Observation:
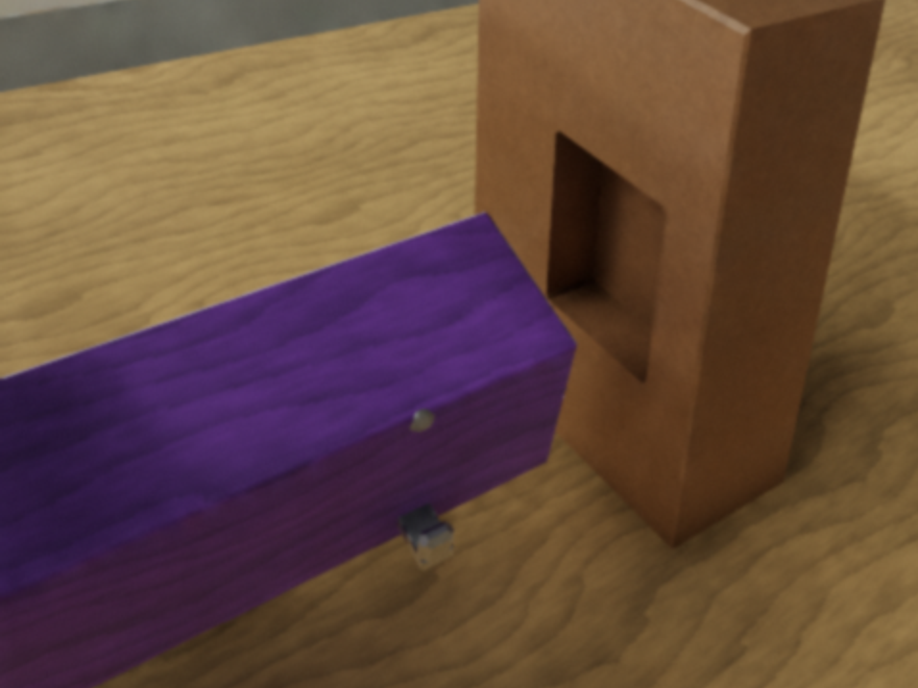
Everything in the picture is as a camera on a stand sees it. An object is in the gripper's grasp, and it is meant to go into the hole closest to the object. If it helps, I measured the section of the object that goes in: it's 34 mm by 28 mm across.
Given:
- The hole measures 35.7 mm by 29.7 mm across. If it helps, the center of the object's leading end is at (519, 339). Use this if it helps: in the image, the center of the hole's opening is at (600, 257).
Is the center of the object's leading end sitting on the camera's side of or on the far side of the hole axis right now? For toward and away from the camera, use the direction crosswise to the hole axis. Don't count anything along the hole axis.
Camera's side
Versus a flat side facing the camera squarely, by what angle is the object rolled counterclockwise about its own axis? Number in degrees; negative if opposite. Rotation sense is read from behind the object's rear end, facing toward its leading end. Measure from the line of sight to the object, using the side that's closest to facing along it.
29
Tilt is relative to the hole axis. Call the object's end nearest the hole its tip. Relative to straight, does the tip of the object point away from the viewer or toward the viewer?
toward
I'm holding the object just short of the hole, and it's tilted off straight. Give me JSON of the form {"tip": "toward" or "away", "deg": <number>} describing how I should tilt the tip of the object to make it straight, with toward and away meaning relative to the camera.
{"tip": "away", "deg": 6}
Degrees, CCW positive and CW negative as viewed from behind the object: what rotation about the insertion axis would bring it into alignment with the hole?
16°
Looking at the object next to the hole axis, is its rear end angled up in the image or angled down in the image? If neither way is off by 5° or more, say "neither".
neither
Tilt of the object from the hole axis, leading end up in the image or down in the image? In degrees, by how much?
1° up
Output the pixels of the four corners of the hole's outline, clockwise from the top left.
(556, 128), (666, 209), (645, 386), (546, 297)
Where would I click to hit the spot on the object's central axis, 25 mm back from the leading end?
(367, 403)
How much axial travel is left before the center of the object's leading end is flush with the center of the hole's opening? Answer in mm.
19.9 mm
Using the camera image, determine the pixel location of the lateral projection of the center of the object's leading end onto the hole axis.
(500, 294)
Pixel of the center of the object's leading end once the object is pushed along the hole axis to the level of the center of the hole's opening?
(619, 298)
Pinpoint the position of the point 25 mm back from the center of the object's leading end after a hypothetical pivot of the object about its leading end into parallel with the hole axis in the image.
(372, 399)
